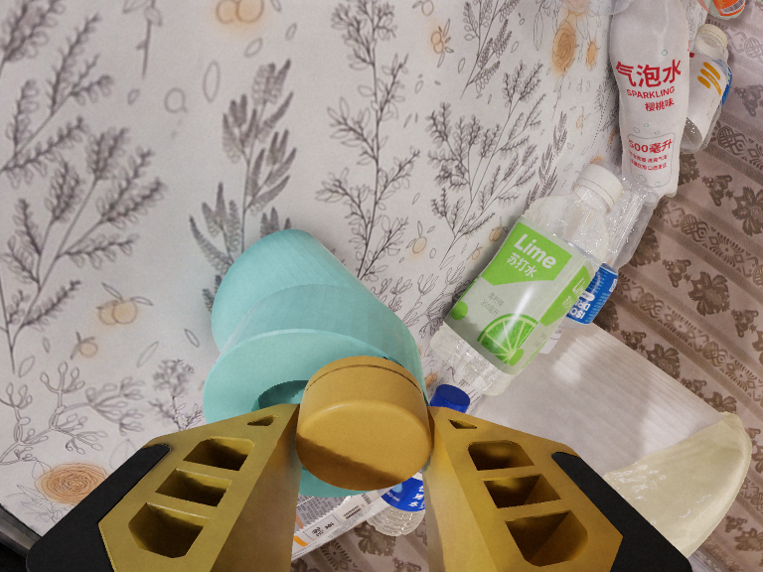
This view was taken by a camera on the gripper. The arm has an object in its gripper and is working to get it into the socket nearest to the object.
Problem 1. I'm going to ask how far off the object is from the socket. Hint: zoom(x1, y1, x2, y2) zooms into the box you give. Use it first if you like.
zoom(220, 130, 620, 530)
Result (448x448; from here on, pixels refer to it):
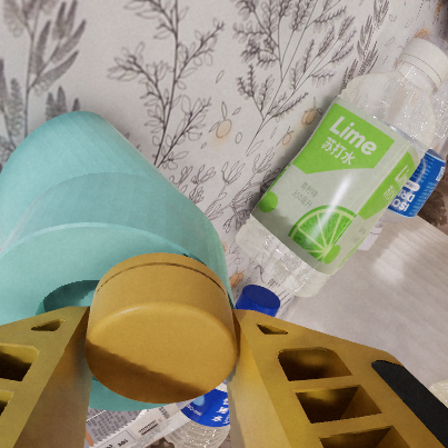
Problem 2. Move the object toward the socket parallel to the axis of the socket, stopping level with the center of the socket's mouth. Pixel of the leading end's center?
(161, 298)
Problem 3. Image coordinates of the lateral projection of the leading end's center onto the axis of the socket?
(103, 346)
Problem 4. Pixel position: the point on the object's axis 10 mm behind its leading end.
(160, 339)
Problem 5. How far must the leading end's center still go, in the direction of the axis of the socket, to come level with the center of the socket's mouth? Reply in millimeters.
3 mm
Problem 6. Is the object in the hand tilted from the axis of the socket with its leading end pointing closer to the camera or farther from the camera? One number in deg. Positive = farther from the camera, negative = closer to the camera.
0
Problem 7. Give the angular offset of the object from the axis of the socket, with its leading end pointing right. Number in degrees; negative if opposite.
-1
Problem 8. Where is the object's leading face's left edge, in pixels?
(93, 299)
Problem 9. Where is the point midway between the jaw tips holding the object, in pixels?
(162, 325)
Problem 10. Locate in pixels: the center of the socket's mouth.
(105, 337)
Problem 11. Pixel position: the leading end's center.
(160, 307)
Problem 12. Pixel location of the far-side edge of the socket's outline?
(102, 381)
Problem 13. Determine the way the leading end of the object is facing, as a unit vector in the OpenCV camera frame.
[-0.04, -0.40, 0.92]
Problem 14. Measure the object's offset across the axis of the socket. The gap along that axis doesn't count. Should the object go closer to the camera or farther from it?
Farther
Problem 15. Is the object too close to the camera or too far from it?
Too close
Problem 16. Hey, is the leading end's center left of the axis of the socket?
No
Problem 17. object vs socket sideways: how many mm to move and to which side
12 mm, left
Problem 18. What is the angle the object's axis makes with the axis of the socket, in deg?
1
